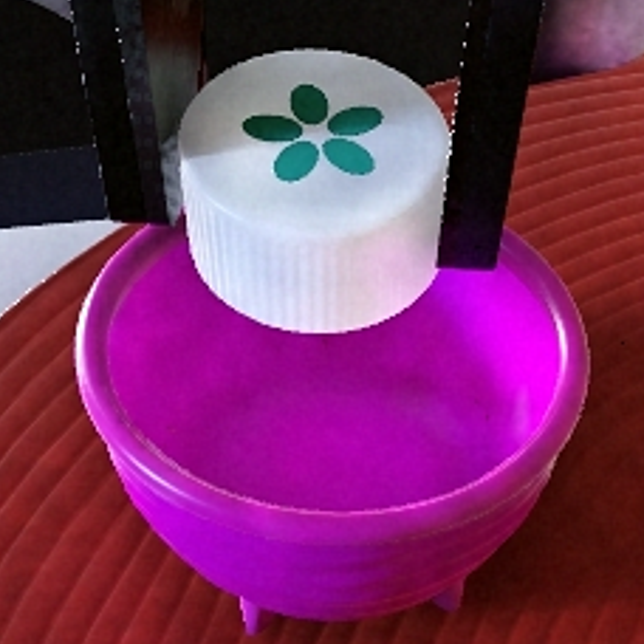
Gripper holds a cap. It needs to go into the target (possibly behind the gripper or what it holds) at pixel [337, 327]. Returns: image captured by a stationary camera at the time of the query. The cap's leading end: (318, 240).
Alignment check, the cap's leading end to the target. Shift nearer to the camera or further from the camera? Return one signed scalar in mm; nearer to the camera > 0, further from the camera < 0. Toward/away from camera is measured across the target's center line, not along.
9.6
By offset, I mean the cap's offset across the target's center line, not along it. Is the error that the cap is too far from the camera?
Yes
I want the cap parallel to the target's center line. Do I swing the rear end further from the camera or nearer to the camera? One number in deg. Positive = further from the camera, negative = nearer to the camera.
6
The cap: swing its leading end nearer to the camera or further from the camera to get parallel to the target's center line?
Nearer
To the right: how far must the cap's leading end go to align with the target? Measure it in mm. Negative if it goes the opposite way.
2.3
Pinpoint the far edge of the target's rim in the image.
(337, 183)
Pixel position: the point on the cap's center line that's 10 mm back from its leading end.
(317, 176)
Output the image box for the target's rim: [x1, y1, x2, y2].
[102, 184, 564, 508]
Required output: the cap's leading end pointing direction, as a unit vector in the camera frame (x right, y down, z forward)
[-0.09, 0.53, 0.84]
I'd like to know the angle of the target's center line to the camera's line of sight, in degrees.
46
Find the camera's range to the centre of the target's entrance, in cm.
14.7 cm
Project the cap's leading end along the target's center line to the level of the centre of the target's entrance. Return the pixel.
(318, 271)
